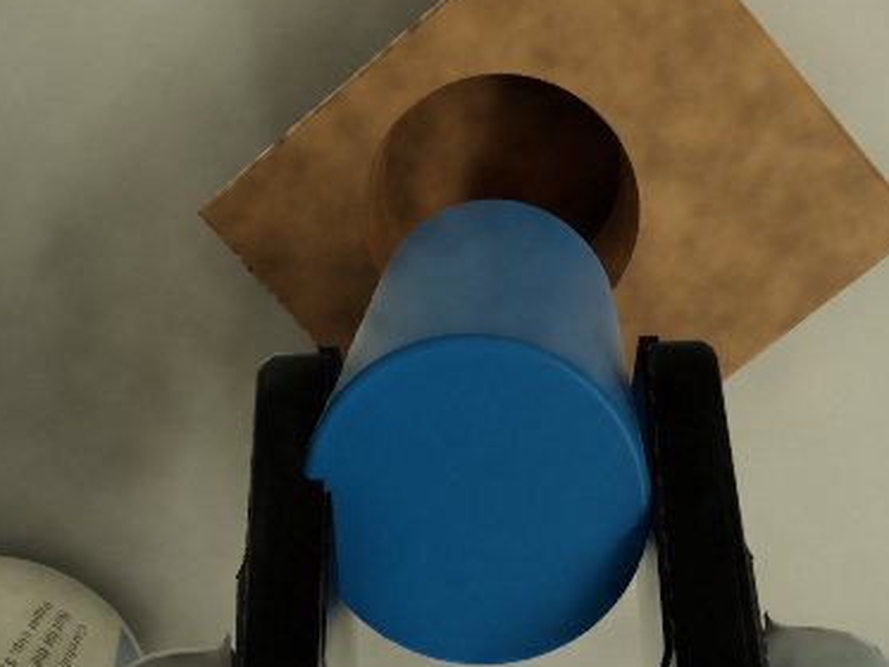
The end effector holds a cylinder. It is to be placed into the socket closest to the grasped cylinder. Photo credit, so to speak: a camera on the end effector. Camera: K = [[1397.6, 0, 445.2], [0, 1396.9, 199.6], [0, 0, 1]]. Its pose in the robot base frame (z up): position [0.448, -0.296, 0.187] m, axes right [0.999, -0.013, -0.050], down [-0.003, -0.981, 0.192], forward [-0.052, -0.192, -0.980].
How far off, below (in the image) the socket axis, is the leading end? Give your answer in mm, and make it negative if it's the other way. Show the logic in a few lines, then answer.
Leading end at [495, 315], socket at [500, 212]
Gap along the axis ≈ 9.0 mm
Pushed straight in, it lands at [496, 296]
Its miss has a component of 84.9 px toward the bottom of the picture
Scale that way ≈ 7.3 px/mm
Offset = 84.9 / 7.3 = 11.6 mm
Final answer: 11.6
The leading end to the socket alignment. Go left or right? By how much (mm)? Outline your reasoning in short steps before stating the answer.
Leading end at [495, 315], socket at [500, 212]
Gap along the axis ≈ 9.0 mm
Pushed straight in, it lands at [496, 296]
Its miss has a component of 3.7 px left
Scale that way ≈ 7.5 px/mm
Offset = 3.7 / 7.5 = 0.5 mm
Final answer: 0.5 mm right
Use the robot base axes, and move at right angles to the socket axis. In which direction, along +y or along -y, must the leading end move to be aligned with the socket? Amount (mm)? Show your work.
Move right ≈ 0.5 mm, along [1.00, -0.01, 0.00]
Move toward the bottom of the picture ≈ -11.6 mm, along [-0.01, -1.00, 0.00]
y: 0.5 × -0.01 + -11.6 × -1.0 = 11.6 mm
Final answer: 11.6 mm +y
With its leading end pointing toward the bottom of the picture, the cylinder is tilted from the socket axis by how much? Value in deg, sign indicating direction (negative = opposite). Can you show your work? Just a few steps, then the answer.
Leading end at [495, 315]
50 mm back along its center line: [488, 457]
If it were straight, that would be at [486, 461]
The difference has a component of 4.9 px toward the top of the picture
At about 10.19 px/mm, that's 4.9 / 10.19 = 0.5 mm
Its rear end leans asin(0.5 / 50) = 1° that way, so its leading end points toward the bottom of the picture
Final answer: 1
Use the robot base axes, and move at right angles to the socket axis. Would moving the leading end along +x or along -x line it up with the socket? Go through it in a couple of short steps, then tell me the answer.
Move right ≈ 0.5 mm, along [1.00, -0.01, 0.00]
Move toward the bottom of the picture ≈ -11.6 mm, along [-0.01, -1.00, 0.00]
x: 0.5 × 1.0 + -11.6 × -0.01 = 0.6 mm
Final answer: +x
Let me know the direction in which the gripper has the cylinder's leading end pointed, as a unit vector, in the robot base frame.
[0.00, -0.01, -1.00]
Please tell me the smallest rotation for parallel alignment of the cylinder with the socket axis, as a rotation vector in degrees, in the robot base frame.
[1, 0, 0]
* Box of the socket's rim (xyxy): [362, 73, 639, 345]
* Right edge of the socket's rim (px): [640, 213]
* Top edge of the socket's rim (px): [501, 73]
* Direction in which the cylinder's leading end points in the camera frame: [0.05, -0.18, 0.98]
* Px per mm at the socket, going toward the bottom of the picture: 7.4
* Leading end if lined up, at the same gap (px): [499, 226]
